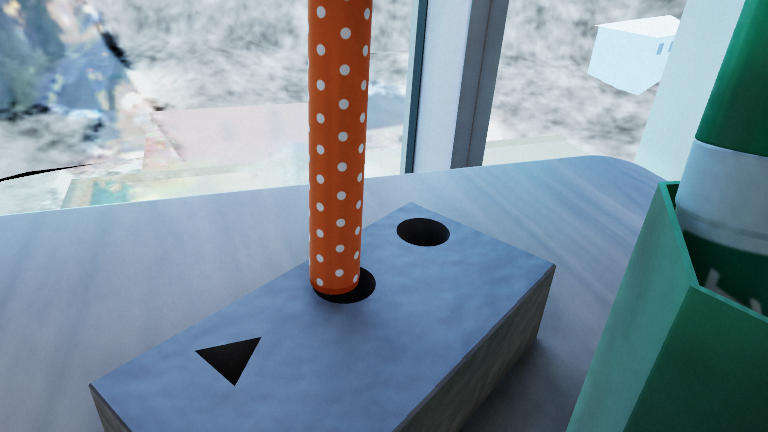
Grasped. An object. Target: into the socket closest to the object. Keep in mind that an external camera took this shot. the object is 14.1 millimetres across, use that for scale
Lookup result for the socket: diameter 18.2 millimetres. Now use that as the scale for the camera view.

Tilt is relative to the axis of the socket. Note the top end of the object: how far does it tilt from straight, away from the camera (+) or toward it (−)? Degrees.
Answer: 3°

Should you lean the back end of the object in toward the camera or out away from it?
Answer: toward

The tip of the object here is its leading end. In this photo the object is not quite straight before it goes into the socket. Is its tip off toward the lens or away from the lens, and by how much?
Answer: Toward the lens, 3°

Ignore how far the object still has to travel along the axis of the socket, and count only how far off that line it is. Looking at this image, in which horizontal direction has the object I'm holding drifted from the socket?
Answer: To the left.
